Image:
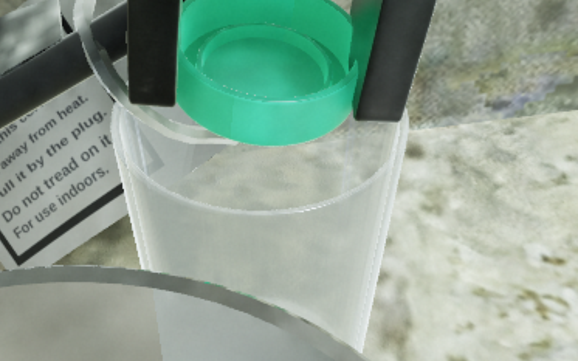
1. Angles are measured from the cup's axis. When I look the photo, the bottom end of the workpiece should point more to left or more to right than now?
right

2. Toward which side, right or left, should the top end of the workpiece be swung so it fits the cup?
left

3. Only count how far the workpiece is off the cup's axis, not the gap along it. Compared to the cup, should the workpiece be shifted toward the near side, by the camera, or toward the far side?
Toward the far side, 10.8 mm.

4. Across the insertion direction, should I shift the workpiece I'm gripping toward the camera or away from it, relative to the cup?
I should shift it away from the camera.

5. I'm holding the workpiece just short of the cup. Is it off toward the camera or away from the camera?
It's off toward the camera.

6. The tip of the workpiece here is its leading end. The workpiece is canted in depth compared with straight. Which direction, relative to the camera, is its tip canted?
Away from the camera

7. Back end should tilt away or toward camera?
away

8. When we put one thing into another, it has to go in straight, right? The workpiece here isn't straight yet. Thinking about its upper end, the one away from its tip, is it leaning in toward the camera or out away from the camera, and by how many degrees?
In toward the camera, 4.1 degrees.
